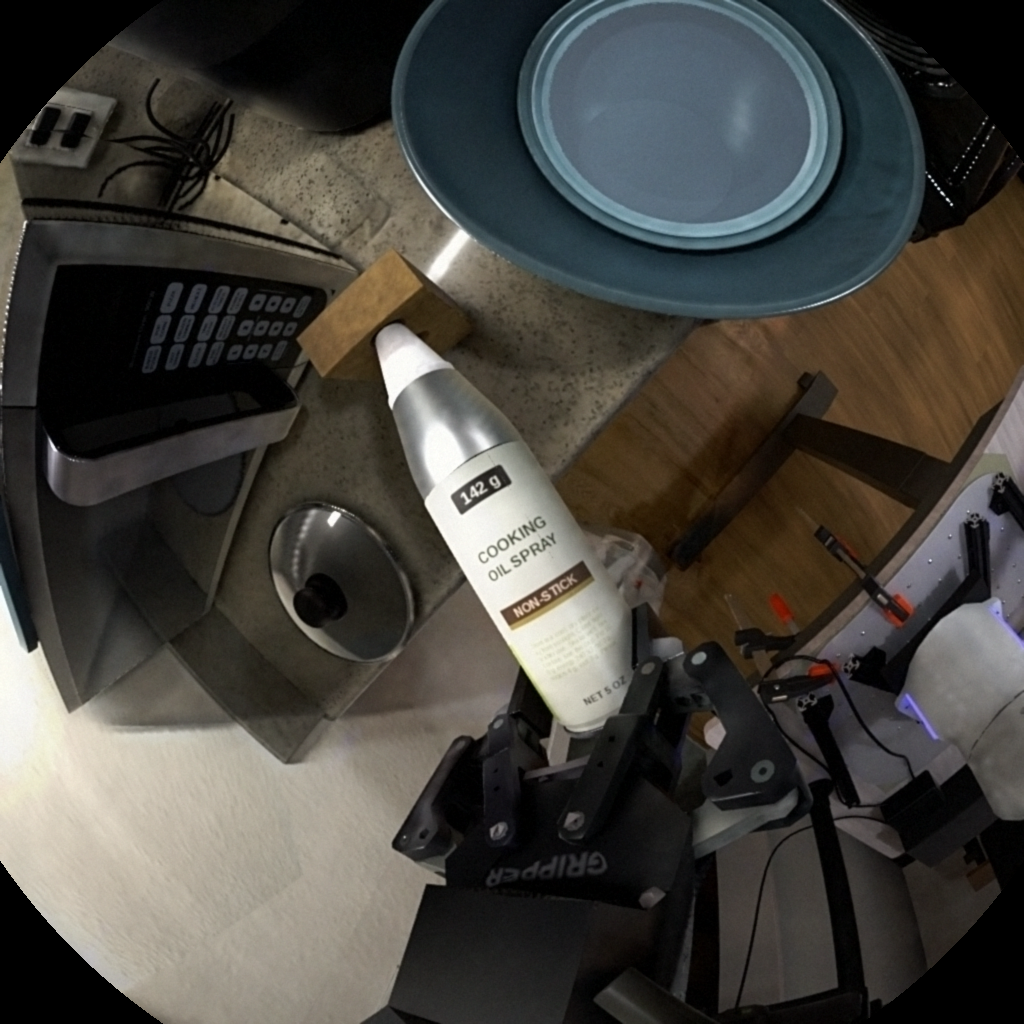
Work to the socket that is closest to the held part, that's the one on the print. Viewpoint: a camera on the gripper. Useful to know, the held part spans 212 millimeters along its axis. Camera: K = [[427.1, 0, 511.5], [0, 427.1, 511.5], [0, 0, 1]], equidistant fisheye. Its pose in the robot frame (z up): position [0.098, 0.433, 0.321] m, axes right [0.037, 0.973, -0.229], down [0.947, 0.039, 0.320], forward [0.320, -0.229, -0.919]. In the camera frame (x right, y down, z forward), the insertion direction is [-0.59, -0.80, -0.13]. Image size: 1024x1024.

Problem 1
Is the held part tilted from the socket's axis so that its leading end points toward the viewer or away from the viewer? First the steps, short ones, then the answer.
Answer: If it were straight, the held part would be seen about 68° from end-on
It's seen about 53° from end-on
Its rear end leans 68 - 53 = 15° toward the viewer, so its leading end points away from the viewer
Answer: Away
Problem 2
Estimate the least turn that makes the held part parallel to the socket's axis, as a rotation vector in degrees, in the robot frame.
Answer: [-9, 13, -1]
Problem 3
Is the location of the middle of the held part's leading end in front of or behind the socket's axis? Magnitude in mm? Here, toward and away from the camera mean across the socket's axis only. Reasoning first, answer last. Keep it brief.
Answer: Leading end at x=389, y=333, socket at x=387, y=332
Gap along the axis ≈ 2.7 mm
Pushed straight in, it lands at x=386, y=329
Its miss has a component of 3.7 px toward the viewer
Scale that way ≈ 0.68 px/mm
Offset = 3.7 / 0.68 = 5.4 mm
Answer: In front, 5.4 mm
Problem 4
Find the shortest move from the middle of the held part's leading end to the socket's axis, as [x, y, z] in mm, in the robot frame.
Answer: [1.4, -2.0, -4.9]
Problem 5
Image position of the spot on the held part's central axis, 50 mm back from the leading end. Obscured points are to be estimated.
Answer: x=431, y=403
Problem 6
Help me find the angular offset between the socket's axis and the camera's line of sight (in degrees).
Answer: 68°
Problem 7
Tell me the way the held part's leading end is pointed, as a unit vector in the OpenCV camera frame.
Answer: [-0.52, -0.84, 0.14]
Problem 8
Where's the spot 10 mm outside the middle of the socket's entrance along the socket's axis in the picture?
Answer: x=397, y=346
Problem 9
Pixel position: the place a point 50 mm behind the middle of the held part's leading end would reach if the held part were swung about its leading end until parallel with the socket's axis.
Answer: x=443, y=405
